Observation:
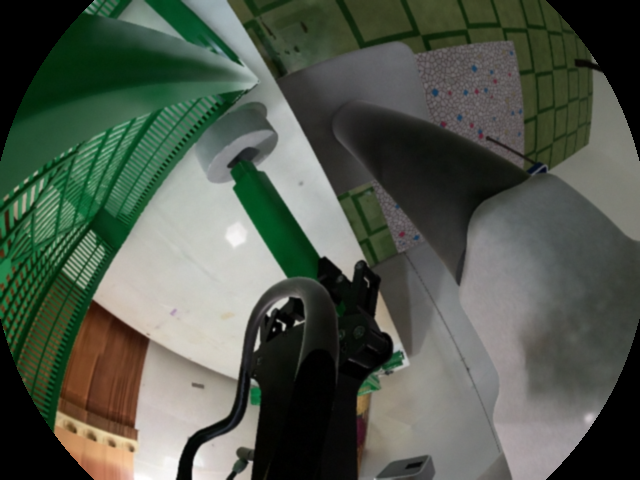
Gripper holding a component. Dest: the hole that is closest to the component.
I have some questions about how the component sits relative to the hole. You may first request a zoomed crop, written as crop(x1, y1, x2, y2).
crop(180, 120, 300, 240)
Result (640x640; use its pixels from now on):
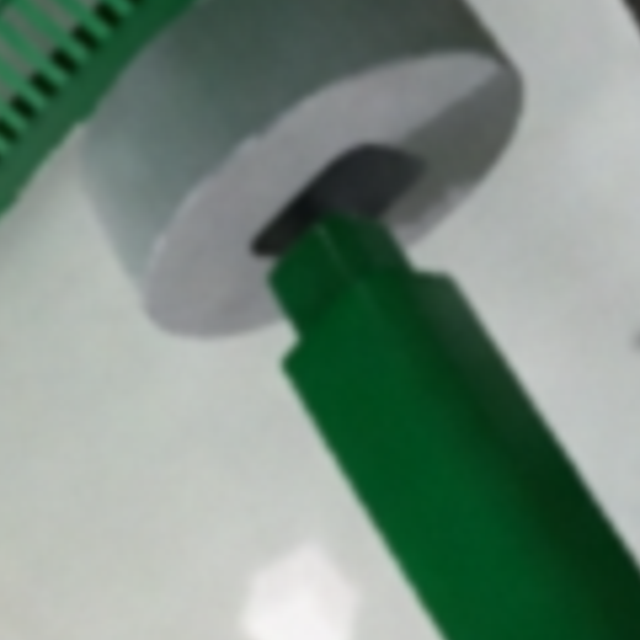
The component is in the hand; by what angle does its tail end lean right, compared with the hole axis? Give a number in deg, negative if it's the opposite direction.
-2
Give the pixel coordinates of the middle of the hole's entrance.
(341, 205)
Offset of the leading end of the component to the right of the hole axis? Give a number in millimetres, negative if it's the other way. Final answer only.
-5.4
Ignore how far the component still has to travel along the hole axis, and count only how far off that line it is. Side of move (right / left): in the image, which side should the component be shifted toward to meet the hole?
Right
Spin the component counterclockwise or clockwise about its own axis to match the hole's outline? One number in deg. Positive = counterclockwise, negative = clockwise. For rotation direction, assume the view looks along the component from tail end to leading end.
-3
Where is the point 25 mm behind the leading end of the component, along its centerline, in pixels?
(405, 382)
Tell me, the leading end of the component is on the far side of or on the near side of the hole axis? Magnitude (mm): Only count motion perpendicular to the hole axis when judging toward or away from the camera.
Far side, 6.2 mm
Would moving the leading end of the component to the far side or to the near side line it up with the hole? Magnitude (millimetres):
Near side, 6.2 mm
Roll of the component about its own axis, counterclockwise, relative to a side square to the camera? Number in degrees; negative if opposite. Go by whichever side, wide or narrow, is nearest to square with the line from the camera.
29
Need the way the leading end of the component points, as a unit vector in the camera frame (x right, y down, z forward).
[-0.55, -0.84, 0.03]
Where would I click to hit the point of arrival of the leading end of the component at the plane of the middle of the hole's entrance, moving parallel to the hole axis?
(318, 240)
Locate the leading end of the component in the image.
(325, 250)
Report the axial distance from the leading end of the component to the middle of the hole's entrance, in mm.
2.0 mm
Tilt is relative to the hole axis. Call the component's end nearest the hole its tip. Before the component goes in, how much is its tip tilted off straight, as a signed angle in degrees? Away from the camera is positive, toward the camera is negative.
+5°
